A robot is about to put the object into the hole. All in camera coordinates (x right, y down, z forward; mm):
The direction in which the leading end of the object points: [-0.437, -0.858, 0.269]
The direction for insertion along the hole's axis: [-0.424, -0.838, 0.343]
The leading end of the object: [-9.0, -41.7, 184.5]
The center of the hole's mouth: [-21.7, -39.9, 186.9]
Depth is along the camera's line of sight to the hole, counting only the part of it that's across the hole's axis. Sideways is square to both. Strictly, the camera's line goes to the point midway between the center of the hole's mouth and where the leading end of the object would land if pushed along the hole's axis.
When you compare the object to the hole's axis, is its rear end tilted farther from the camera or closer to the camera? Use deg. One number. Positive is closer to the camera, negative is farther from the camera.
-4
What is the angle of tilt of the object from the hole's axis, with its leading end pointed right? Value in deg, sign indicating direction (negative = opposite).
0
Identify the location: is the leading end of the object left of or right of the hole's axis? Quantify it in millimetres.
Right, 12.2 mm
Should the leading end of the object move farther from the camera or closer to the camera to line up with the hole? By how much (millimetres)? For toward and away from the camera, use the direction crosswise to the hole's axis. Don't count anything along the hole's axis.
Farther, 0.5 mm
